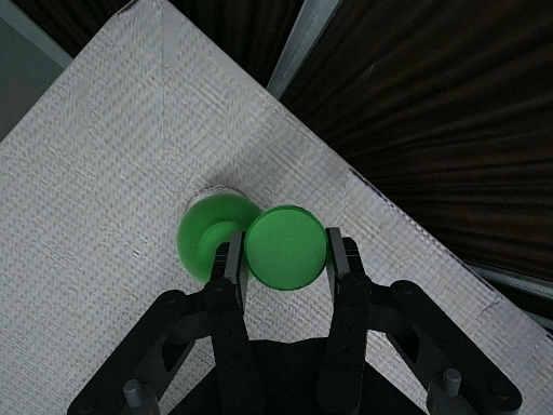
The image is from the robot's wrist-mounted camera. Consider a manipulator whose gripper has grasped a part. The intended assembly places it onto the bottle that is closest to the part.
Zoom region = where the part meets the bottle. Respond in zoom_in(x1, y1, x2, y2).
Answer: zoom_in(140, 100, 390, 350)
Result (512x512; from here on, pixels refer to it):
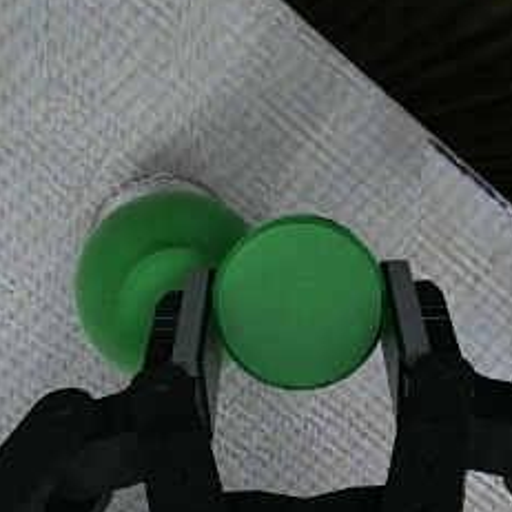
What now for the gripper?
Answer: Tilt the part's tail end 9 degrees right, pivoting on its leading end. Shift the part 29.1 mm left and 6.6 mm down in the image. Then guide it straight on.
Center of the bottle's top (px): (177, 308)
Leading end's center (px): (299, 294)
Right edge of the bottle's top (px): (238, 307)
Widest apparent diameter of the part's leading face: 162 px
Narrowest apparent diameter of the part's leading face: 160 px
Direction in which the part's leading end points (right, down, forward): [0.02, -0.05, 1.00]
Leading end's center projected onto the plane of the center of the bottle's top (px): (283, 283)
